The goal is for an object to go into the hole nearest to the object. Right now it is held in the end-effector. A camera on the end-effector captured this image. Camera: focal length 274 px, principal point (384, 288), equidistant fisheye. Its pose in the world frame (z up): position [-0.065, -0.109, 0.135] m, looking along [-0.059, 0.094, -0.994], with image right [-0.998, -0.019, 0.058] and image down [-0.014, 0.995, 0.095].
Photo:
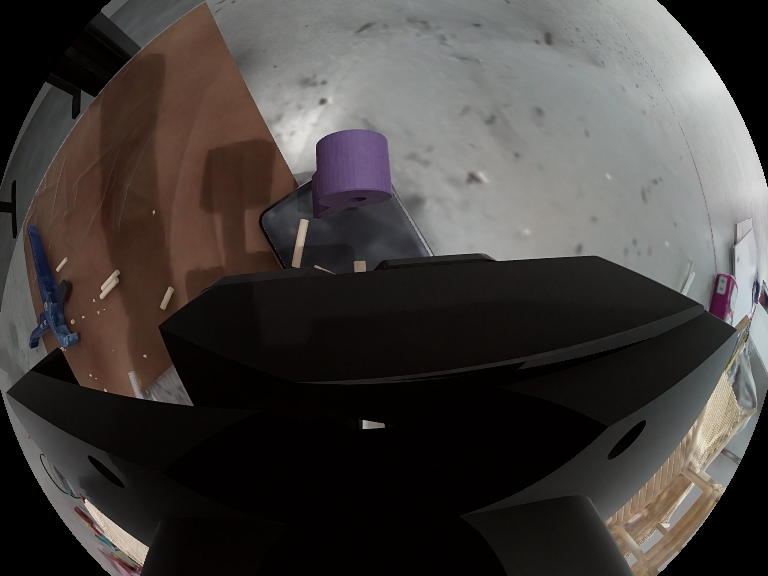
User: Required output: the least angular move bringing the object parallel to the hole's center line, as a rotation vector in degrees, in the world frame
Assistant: [0, 0, 0]
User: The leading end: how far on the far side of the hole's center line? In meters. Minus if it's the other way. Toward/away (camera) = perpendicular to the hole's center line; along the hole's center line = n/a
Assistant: -0.0016
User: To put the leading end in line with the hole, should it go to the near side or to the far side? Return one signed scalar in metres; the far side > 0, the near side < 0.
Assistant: 0.0016
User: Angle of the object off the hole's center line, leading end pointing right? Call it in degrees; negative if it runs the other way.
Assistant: -0.3
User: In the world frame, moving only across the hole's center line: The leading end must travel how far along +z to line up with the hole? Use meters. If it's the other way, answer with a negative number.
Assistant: -0.0016
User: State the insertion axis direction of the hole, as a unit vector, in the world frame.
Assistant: [0.10, -1.00, 0.00]
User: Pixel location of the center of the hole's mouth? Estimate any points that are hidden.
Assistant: (355, 199)
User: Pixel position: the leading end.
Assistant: (359, 261)
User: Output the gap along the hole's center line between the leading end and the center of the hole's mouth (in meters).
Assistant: 0.0261
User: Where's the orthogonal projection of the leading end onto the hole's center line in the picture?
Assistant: (360, 261)
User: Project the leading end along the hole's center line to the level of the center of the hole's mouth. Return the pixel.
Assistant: (354, 198)
